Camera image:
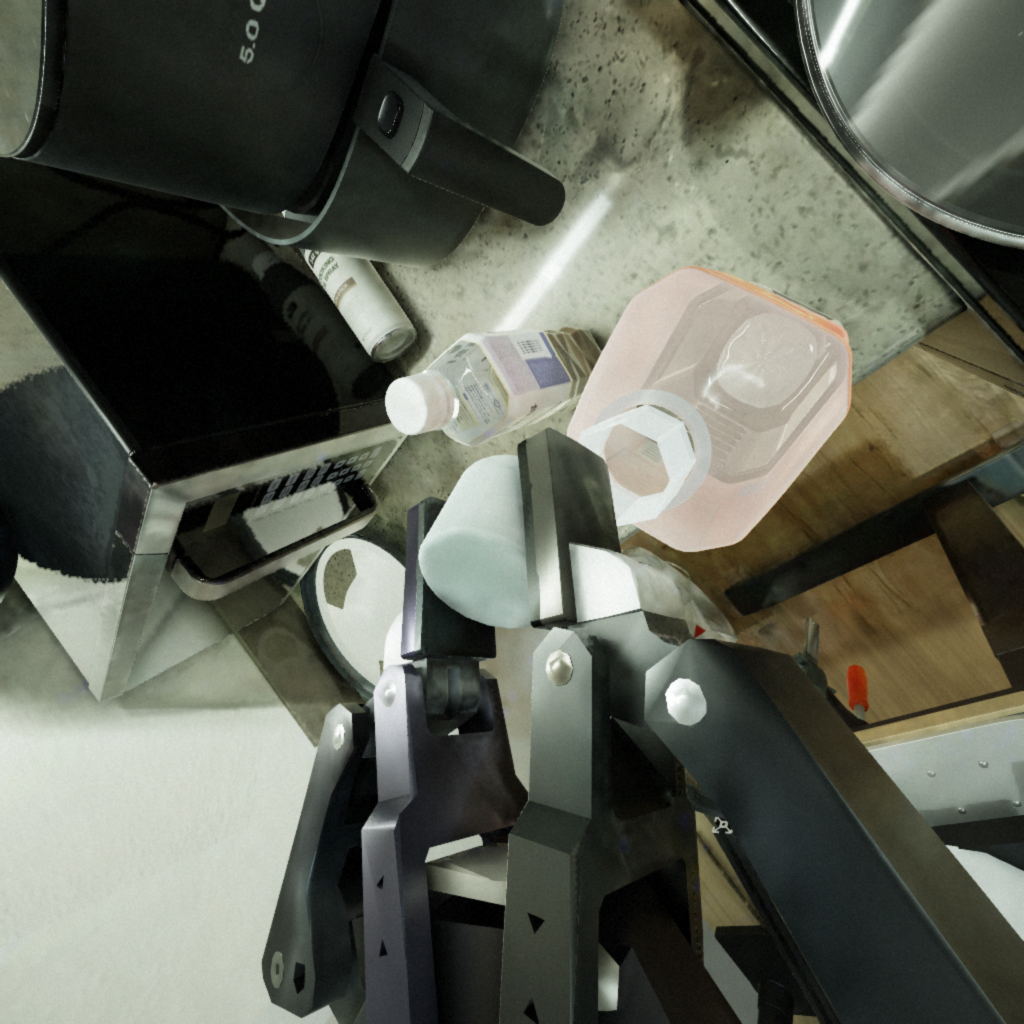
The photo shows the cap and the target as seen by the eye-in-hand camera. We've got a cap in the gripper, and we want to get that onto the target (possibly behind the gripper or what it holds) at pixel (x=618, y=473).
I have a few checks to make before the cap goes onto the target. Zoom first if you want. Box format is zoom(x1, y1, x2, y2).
zoom(330, 280, 720, 670)
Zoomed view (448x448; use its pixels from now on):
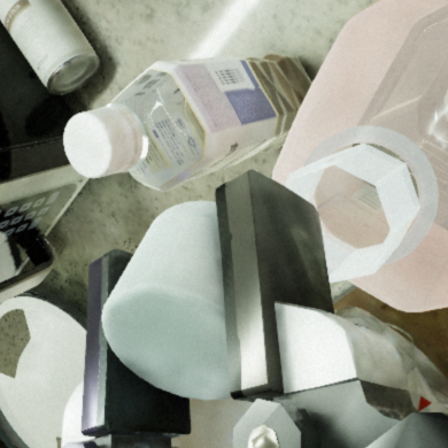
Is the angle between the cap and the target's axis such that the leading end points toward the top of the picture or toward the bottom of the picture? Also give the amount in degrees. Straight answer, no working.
up, 19 degrees
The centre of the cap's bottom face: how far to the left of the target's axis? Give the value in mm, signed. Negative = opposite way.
+18.2
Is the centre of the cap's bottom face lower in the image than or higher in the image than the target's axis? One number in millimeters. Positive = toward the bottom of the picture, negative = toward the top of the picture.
+8.0
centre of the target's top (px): (331, 222)
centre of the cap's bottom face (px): (217, 264)
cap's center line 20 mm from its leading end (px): (185, 336)
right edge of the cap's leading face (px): (295, 269)
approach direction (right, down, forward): [0.52, -0.33, 0.79]
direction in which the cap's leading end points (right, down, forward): [0.30, -0.65, 0.70]
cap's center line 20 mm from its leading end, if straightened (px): (160, 301)
